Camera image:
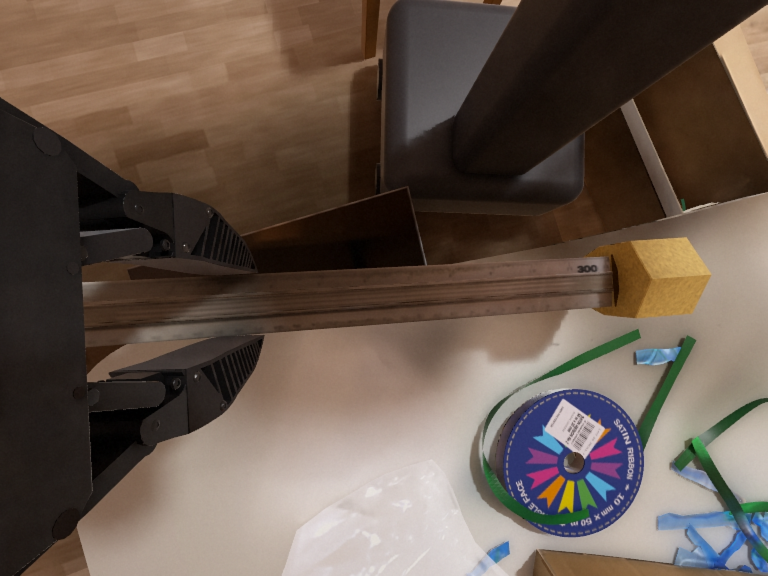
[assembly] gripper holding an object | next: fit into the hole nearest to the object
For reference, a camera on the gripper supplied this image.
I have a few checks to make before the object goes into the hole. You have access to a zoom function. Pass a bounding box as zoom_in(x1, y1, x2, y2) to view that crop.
zoom_in(450, 200, 660, 410)
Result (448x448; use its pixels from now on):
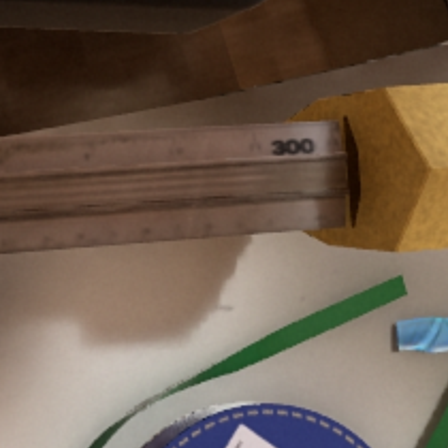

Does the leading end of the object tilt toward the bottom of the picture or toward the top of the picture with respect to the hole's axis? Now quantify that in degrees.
1° down

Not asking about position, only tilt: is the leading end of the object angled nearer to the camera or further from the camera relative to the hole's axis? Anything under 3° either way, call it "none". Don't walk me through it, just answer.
further

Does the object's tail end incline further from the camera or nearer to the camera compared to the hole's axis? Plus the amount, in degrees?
5° nearer
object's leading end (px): (344, 173)
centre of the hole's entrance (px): (353, 171)
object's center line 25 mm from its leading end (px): (268, 178)
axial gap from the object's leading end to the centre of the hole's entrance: 0.0033 m
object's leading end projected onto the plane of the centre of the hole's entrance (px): (354, 172)
